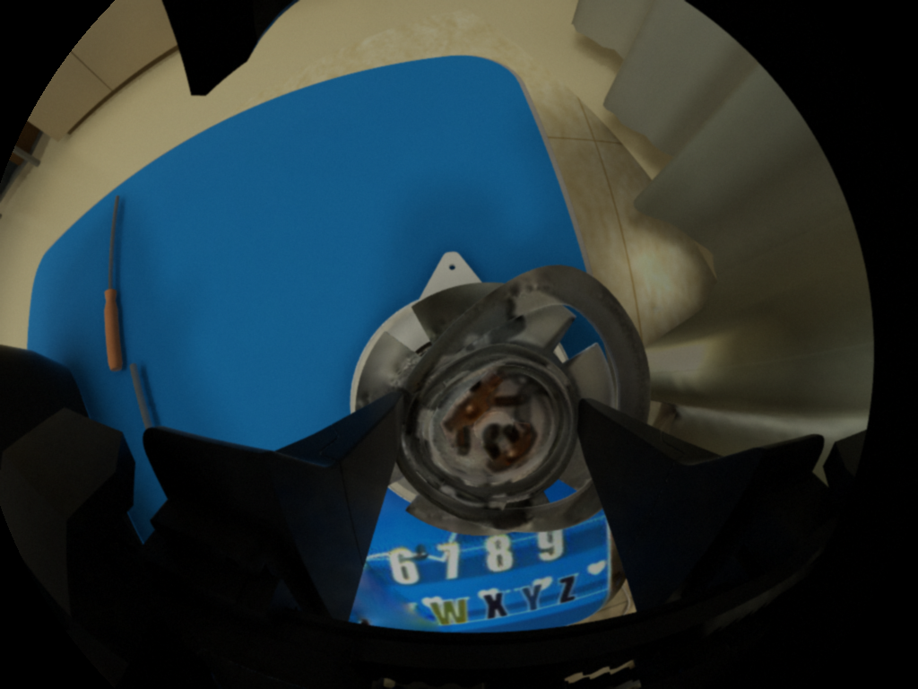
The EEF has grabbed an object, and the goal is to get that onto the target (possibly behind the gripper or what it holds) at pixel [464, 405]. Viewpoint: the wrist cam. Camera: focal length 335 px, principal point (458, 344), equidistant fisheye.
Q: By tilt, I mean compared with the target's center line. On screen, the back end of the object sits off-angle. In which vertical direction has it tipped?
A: Down
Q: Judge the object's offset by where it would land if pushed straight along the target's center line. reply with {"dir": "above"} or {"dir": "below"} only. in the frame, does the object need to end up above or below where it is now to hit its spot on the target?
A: {"dir": "above"}
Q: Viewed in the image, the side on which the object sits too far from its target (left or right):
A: Right
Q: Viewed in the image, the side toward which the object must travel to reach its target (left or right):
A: Left
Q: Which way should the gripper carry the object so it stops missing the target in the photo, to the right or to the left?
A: It should carry it to the left.
